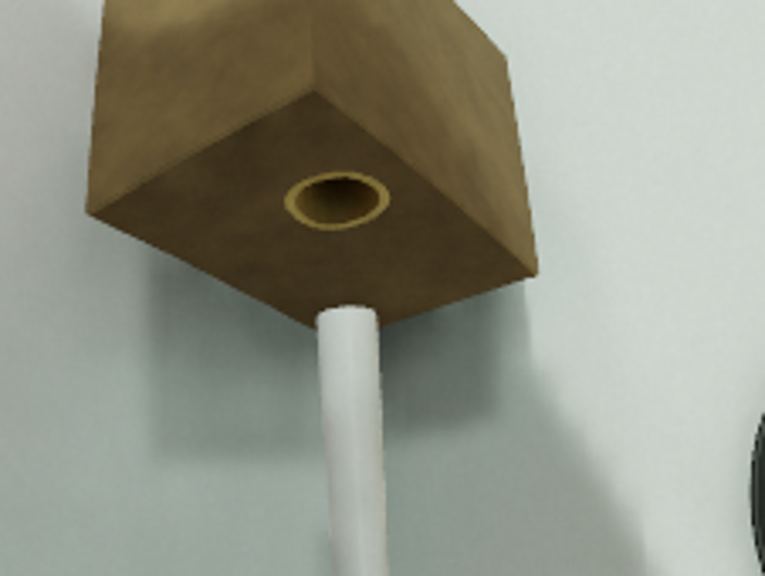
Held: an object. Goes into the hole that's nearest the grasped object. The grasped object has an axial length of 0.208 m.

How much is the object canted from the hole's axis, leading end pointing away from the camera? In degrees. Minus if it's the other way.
-7.8

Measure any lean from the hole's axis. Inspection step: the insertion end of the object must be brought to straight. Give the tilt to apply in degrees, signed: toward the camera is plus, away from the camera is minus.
-7.8°

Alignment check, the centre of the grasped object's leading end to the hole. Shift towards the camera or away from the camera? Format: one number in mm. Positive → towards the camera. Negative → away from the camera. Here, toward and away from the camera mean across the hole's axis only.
4

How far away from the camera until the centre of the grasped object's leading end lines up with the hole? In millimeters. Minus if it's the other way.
-4

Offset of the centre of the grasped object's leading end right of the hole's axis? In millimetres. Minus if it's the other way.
0

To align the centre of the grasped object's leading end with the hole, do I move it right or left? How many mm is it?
0 mm

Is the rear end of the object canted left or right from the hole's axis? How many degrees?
right, 0.1°

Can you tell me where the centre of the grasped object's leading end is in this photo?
[346, 316]

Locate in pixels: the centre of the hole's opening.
[337, 201]

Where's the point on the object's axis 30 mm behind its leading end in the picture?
[358, 534]

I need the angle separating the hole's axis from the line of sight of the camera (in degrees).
55.0°

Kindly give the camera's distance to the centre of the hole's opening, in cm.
14.7 cm

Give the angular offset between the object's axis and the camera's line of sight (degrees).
69.1°

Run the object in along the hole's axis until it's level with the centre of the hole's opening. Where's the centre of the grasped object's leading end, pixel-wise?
[340, 215]
